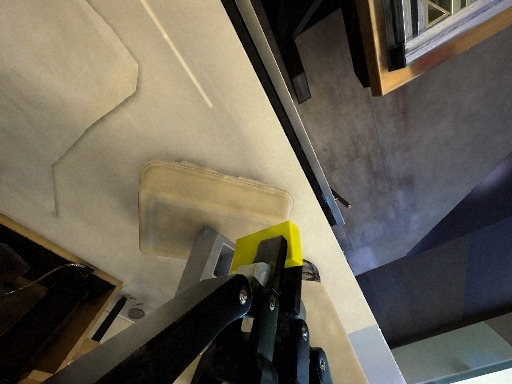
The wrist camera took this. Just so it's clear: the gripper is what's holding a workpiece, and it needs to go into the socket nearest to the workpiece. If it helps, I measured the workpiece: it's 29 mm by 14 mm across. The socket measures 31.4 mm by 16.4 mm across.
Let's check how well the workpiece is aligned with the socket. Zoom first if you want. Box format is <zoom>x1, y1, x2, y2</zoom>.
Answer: <zoom>170, 200, 310, 340</zoom>
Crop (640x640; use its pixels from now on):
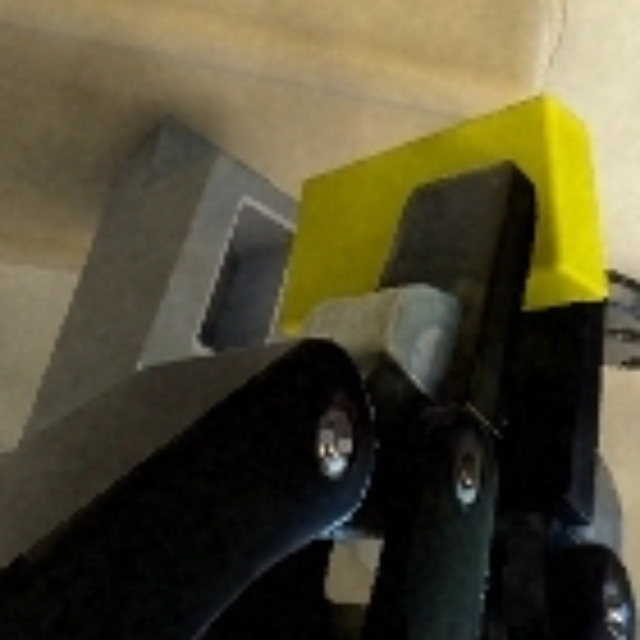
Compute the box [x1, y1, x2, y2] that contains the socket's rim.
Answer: [195, 200, 296, 373]
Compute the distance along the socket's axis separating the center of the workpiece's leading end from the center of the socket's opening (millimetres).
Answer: 26.5 mm
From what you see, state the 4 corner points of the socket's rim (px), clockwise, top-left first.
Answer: [243, 200], [296, 233], [258, 373], [195, 341]
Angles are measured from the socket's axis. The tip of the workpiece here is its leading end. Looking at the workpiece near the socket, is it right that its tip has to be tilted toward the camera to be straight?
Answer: No
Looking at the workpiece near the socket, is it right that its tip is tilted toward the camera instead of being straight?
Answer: Yes
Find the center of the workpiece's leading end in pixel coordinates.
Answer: [314, 261]
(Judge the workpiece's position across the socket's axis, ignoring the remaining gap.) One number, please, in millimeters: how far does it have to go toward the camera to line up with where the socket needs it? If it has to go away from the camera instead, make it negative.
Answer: -4.2 mm
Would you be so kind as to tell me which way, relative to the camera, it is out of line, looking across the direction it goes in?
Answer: Toward the camera
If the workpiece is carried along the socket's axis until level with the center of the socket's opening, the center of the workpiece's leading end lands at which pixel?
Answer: [235, 289]
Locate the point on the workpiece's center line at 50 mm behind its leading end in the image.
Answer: [531, 201]
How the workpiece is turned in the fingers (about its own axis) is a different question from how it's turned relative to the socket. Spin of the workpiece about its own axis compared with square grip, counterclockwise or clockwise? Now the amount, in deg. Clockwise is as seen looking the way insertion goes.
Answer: counterclockwise, 17°
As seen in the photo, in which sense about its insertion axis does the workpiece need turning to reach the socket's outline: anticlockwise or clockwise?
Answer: clockwise
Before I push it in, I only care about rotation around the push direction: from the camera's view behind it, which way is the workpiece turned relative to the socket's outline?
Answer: Counterclockwise
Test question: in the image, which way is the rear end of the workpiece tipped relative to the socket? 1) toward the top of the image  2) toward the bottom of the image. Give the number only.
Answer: 2
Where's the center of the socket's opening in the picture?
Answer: [250, 282]
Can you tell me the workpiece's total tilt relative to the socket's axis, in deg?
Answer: 4°
